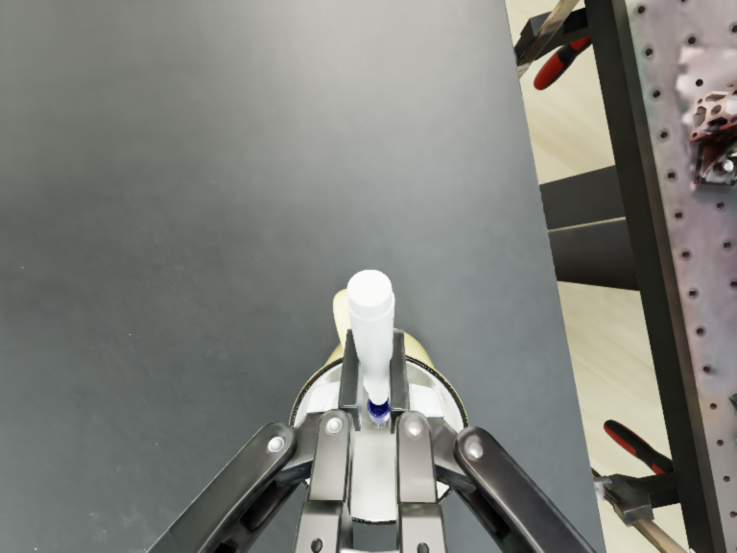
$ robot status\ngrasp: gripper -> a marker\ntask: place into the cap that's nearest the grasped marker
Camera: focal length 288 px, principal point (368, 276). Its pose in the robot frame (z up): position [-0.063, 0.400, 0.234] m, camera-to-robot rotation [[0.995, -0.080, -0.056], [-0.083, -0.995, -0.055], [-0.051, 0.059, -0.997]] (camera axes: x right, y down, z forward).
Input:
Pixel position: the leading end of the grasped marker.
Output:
(378, 394)

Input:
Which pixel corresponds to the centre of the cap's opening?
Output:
(378, 405)

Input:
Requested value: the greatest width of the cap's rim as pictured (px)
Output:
21

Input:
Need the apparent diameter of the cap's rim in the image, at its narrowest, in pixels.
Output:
19

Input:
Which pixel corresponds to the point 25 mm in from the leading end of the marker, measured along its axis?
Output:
(377, 383)

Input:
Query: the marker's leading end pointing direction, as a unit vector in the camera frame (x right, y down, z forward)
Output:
[0.05, 0.58, 0.81]

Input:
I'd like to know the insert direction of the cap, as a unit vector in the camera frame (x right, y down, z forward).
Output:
[0.05, 0.59, 0.81]

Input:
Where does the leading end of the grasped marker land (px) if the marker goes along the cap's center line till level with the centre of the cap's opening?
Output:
(379, 402)

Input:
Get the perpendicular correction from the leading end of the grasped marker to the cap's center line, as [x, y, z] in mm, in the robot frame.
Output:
[-0.4, -1.5, 1.2]

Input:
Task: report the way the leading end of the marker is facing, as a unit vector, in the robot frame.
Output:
[-0.04, -0.62, -0.78]

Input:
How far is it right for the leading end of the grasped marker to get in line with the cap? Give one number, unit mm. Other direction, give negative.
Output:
-0.3

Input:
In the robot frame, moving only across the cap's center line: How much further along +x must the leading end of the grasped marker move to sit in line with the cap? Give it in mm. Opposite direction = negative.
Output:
-0.4

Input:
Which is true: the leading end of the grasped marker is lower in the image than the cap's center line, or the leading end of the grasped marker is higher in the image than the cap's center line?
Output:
higher

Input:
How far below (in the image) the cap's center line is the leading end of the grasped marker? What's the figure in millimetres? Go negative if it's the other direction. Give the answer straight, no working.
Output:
-1.9

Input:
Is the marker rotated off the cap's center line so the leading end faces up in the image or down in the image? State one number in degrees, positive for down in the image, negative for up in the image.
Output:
-1
